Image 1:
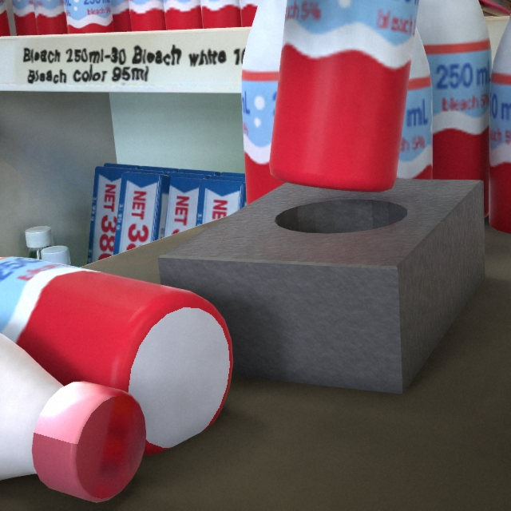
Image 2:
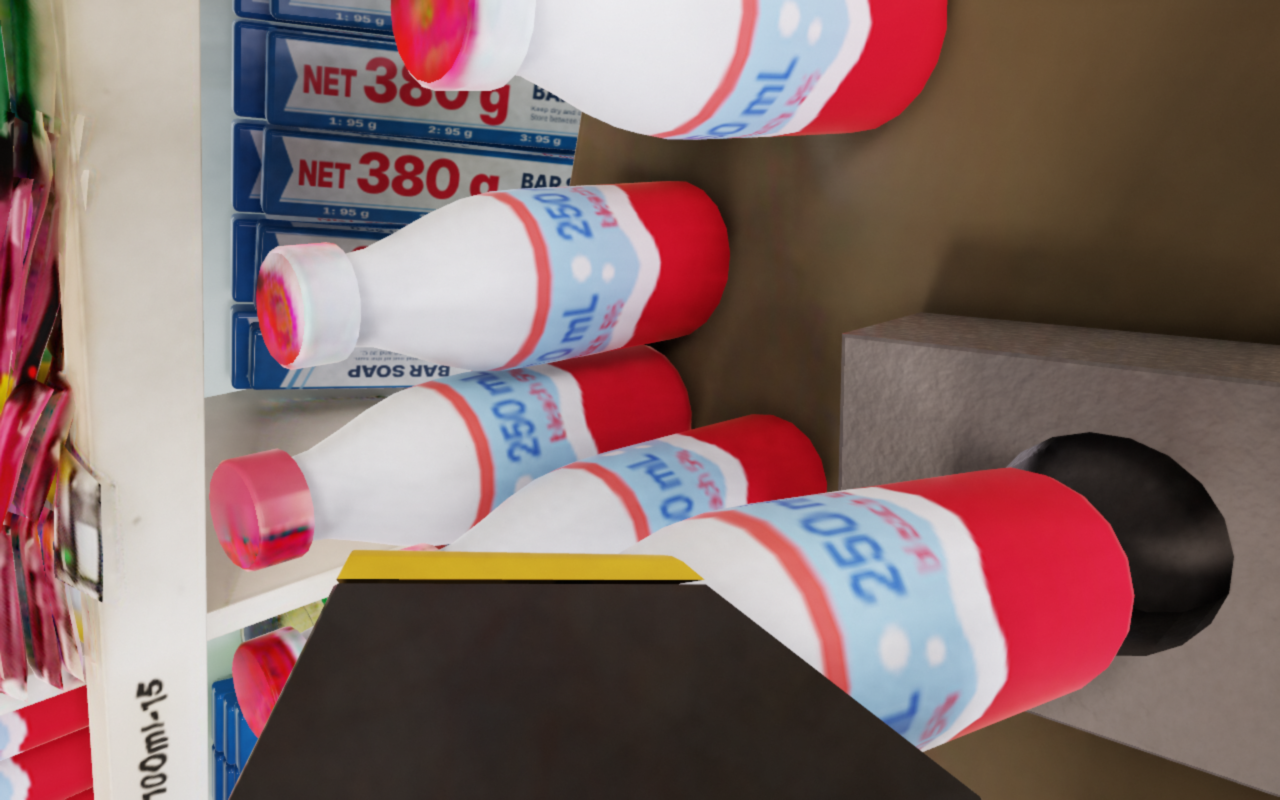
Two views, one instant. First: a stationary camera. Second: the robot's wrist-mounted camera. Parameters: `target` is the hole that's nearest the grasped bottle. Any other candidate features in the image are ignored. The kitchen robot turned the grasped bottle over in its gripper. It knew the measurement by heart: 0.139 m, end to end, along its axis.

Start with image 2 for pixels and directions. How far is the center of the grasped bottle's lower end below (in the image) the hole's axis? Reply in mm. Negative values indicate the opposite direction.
7.3
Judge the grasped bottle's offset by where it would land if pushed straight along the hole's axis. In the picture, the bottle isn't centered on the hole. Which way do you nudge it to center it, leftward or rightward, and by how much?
Rightward, 10.4 mm
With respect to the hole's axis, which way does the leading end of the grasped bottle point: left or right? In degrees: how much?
11° right
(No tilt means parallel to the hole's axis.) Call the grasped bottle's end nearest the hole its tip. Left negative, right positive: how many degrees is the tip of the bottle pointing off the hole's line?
11°
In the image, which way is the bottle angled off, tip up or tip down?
Tip down
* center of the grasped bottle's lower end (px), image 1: (330, 184)
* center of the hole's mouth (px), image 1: (340, 215)
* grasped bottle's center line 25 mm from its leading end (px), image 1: (339, 114)
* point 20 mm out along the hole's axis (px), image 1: (337, 158)
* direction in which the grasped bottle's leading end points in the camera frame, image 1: [-0.11, 0.98, 0.15]
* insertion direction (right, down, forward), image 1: [0.08, 0.96, 0.27]
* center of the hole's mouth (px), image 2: (1098, 545)
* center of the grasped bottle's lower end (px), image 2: (1027, 577)
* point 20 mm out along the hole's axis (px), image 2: (1061, 576)
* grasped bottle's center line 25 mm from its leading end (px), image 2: (952, 597)
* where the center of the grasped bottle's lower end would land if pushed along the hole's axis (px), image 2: (1043, 565)
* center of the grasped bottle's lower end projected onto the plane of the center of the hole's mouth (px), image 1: (332, 207)
